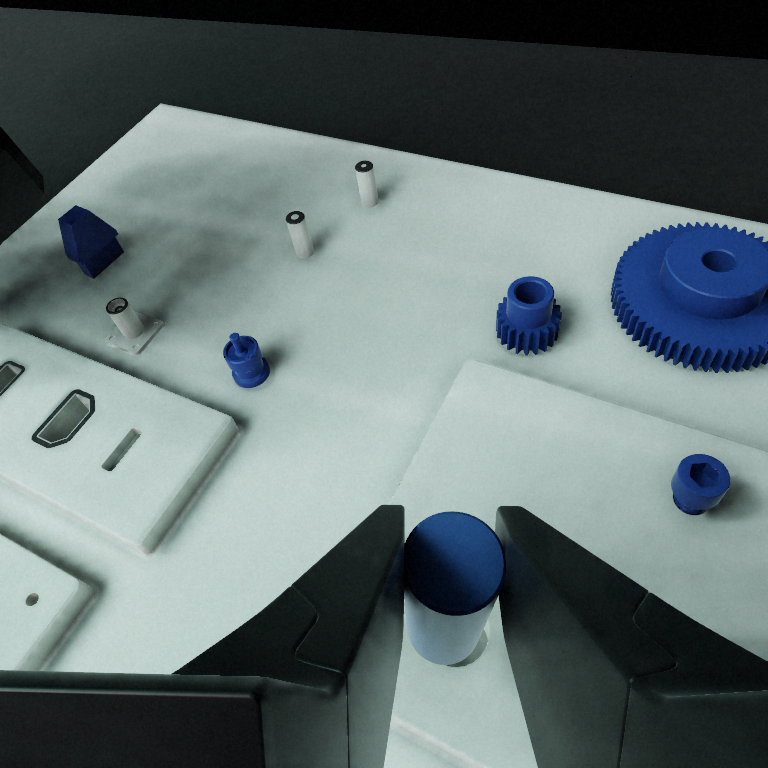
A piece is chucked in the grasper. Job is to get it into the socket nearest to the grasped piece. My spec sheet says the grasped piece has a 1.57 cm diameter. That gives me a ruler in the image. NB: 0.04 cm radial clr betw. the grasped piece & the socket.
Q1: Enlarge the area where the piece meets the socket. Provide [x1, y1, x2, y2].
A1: [250, 418, 600, 768]
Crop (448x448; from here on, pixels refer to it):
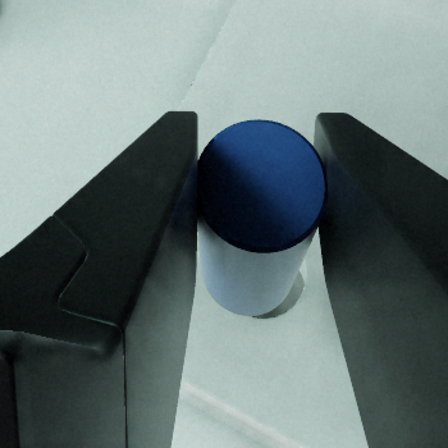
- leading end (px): (247, 265)
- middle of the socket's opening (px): (262, 272)
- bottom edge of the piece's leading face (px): (249, 316)
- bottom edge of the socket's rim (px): (265, 318)
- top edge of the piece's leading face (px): (245, 218)
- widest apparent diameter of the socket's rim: 90 px
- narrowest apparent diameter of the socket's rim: 85 px
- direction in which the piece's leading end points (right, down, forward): [0.05, 0.52, 0.85]
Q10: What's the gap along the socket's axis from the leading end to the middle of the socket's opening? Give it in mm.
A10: Unclear from nearly end-on: roughly 16 to 34 mm. A side view would help.
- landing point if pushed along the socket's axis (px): (253, 301)
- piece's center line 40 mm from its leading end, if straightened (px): (232, 179)
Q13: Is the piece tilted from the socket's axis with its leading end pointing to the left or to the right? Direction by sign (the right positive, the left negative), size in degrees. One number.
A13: -4
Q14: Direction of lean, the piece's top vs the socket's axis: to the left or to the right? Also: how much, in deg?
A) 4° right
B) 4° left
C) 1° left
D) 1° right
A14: A
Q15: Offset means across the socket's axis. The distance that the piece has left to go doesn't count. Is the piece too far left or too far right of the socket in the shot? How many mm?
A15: Left, 2 mm
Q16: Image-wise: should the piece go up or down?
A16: Up
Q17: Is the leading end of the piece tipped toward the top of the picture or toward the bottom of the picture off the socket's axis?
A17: up
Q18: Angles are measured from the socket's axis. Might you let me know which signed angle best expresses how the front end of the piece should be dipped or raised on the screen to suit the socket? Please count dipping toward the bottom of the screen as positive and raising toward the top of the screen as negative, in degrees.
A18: +4°
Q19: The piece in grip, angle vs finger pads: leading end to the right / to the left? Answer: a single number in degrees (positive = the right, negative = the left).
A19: 1
